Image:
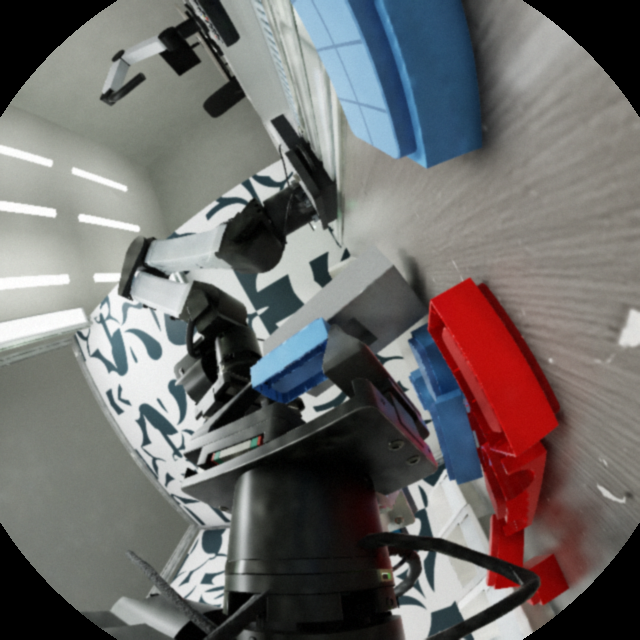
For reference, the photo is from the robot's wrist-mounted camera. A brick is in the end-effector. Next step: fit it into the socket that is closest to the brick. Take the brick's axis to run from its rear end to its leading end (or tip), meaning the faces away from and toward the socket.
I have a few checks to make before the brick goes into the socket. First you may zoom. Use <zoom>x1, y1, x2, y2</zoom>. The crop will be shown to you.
<zoom>140, 170, 410, 440</zoom>
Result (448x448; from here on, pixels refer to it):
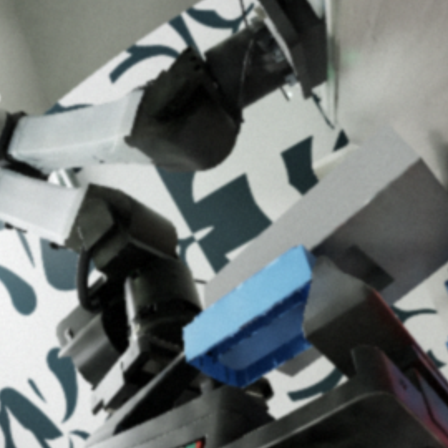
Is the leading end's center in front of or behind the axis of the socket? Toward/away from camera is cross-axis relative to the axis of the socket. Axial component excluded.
In front
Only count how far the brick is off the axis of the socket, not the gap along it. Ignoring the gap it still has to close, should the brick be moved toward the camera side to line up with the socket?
No
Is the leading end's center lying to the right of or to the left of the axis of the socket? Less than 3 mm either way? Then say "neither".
Left
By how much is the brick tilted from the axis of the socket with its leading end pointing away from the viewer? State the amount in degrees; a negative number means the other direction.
-1
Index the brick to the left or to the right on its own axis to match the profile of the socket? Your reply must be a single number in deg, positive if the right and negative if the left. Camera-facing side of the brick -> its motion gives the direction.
-6
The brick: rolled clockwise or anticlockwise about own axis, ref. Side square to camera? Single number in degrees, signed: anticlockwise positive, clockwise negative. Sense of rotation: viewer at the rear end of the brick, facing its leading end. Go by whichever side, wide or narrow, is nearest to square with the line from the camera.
+31
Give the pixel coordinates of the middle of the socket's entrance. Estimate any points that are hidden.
[319, 306]
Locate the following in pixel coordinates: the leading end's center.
[260, 298]
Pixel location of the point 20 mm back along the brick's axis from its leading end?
[268, 333]
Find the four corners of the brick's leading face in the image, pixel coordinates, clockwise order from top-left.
[190, 318], [297, 242], [332, 277], [231, 344]
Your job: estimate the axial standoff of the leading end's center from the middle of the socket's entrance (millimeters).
0.7 mm
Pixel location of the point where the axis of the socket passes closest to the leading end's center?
[320, 307]
